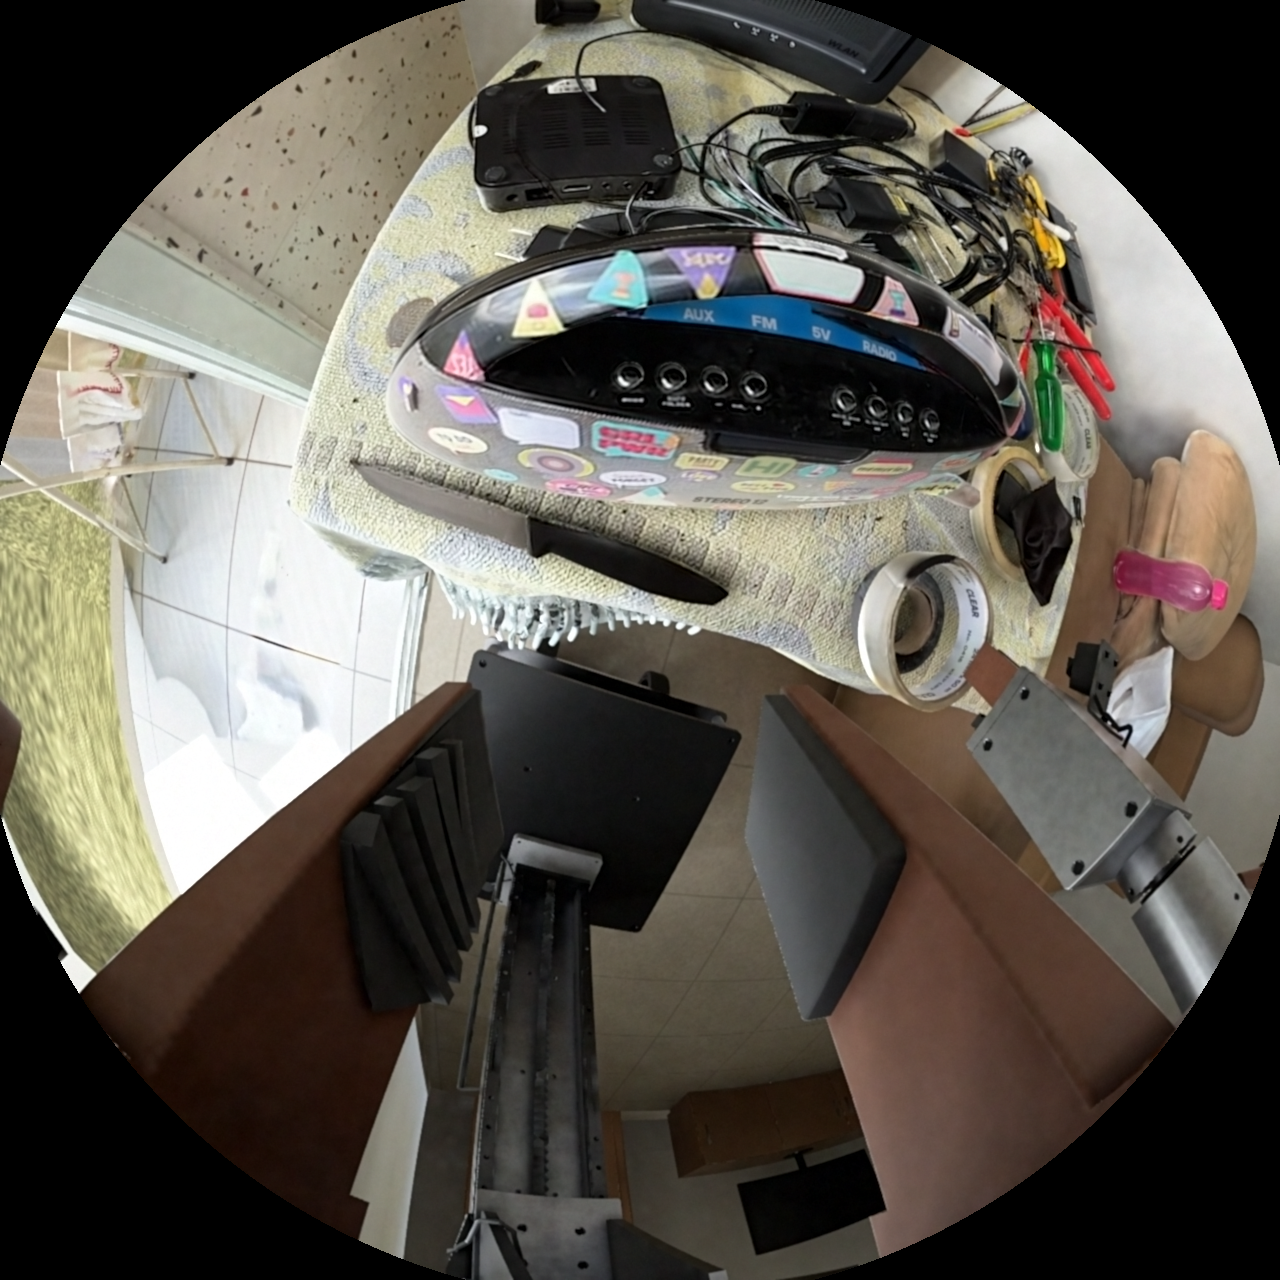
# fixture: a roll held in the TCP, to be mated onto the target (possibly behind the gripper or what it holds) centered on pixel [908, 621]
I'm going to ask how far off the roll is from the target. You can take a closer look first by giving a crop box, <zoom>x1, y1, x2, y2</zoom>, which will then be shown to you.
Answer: <zoom>780, 500, 1030, 750</zoom>
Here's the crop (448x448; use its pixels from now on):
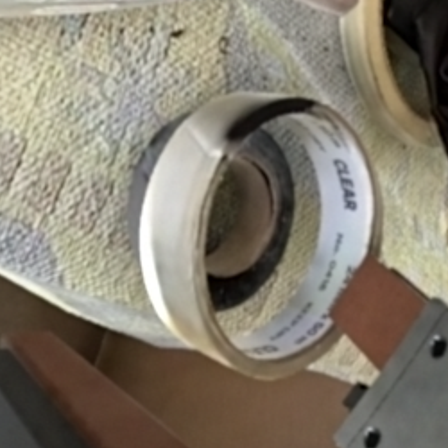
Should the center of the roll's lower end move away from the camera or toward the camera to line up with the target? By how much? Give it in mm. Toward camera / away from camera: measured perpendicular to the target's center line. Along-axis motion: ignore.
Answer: Toward, 0.5 mm
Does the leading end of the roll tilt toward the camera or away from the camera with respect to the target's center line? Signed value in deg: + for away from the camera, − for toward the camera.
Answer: -1
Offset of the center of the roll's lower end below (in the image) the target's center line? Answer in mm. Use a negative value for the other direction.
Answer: 0.8
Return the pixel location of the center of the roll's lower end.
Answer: (245, 224)
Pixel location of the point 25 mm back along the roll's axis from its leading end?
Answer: (292, 236)
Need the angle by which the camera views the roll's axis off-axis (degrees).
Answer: 43°
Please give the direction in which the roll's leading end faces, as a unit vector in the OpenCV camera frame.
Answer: [-0.13, -0.19, 0.97]
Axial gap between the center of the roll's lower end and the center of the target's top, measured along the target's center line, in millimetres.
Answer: 8.2 mm
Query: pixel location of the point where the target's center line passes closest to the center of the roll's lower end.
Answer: (244, 221)
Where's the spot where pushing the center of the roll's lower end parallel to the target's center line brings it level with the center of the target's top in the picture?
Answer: (231, 219)
